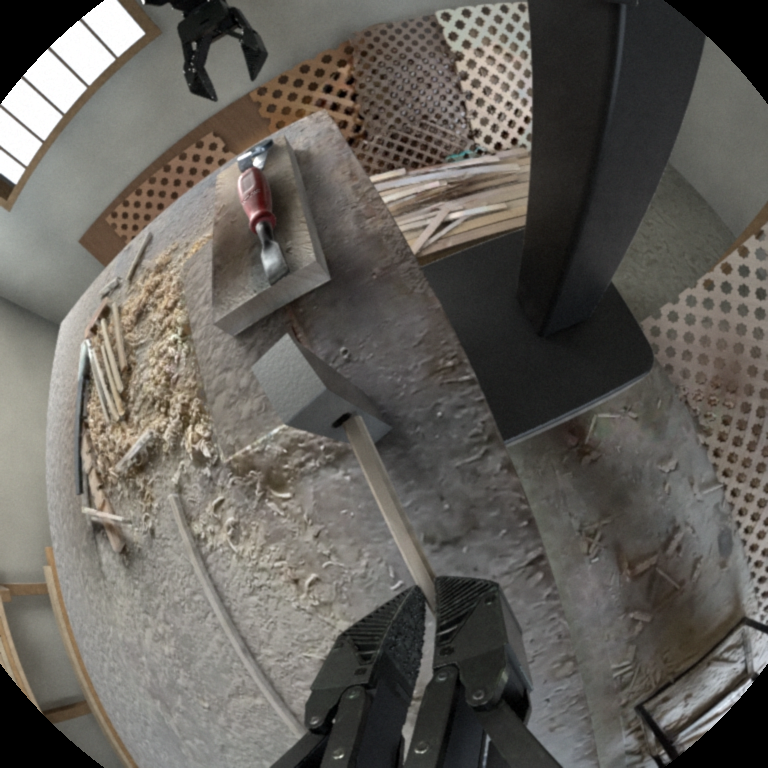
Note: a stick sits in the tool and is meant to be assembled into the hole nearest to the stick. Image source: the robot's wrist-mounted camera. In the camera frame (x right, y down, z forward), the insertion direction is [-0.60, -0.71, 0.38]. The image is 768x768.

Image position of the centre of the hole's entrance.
[341, 420]

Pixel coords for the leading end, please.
[351, 420]

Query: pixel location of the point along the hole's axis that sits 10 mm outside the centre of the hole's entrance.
[352, 434]

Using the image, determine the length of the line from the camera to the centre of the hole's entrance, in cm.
17.4 cm

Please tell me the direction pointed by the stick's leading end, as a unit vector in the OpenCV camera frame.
[-0.42, -0.85, 0.31]

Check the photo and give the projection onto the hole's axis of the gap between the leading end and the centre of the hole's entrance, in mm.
3

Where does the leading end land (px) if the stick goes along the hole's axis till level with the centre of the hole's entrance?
[348, 416]

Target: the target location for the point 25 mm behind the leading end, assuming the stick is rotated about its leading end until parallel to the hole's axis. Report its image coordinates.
[379, 457]

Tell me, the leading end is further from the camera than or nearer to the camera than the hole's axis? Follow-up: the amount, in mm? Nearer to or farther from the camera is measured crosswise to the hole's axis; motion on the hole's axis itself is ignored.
2 mm further

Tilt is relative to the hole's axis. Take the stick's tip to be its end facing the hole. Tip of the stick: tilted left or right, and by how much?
Right by 13°

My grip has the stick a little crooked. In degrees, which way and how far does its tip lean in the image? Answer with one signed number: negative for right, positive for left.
-13°

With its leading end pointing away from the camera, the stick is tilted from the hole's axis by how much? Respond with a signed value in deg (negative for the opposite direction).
-6
